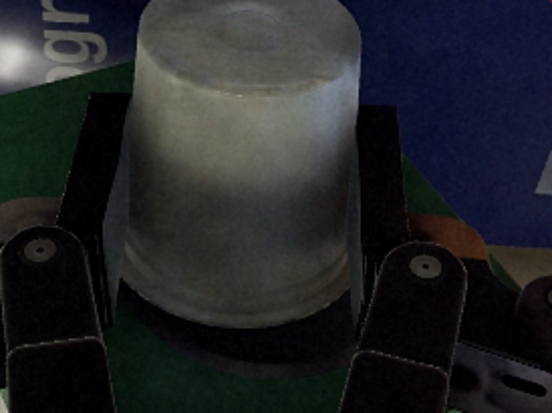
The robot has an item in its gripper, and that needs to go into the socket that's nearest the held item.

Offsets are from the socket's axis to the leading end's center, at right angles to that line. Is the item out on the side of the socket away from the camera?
Yes

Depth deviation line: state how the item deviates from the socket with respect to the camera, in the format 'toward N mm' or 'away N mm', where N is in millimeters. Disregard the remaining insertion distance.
away 4 mm

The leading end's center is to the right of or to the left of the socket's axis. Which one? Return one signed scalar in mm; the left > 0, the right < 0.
6

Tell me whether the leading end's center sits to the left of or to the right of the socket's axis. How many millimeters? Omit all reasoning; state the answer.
left, 6 mm

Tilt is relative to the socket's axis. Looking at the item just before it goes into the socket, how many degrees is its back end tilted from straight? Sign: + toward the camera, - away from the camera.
-3°

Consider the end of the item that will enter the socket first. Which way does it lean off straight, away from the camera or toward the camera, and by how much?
Toward the camera, 3°
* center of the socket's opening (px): [268, 251]
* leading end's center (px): [236, 226]
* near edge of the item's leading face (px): [226, 328]
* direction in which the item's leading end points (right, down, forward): [-0.07, 0.76, 0.64]
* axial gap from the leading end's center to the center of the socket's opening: 2 mm
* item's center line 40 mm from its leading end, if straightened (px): [247, 60]
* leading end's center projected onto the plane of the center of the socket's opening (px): [235, 232]
